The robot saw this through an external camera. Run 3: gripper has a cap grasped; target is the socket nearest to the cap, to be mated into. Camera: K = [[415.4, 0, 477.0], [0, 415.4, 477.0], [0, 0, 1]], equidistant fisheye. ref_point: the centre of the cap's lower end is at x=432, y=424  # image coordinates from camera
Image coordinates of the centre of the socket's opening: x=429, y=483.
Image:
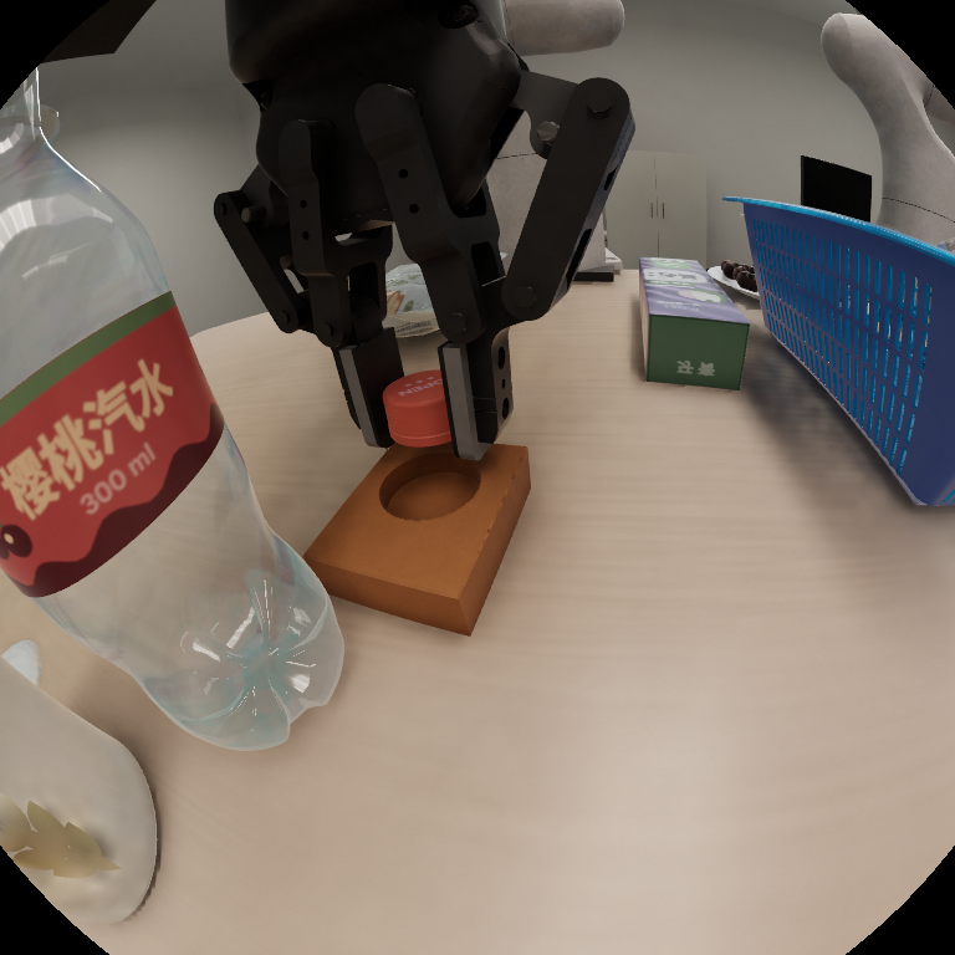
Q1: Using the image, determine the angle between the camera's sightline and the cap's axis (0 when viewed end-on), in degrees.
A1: 63
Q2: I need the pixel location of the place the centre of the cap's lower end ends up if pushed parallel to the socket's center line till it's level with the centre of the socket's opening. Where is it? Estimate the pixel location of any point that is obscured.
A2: x=440, y=459
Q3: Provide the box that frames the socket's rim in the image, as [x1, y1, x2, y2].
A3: [379, 452, 480, 520]
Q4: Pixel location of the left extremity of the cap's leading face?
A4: x=390, y=434
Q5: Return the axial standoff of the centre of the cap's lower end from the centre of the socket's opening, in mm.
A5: 14.5
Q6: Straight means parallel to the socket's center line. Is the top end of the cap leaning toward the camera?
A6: No
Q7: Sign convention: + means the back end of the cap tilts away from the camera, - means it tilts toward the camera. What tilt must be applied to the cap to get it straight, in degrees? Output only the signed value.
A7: -3
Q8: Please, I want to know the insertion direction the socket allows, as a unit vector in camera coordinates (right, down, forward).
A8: [0.14, 0.77, 0.62]
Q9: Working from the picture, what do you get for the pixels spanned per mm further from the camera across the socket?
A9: 1.8
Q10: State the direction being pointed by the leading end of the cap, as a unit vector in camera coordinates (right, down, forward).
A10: [0.11, 0.81, 0.57]
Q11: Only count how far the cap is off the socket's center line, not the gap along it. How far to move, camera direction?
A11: 12.1 mm toward the camera.
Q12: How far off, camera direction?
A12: 12.1 mm too far from the camera.
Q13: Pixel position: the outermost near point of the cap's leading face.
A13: x=438, y=445
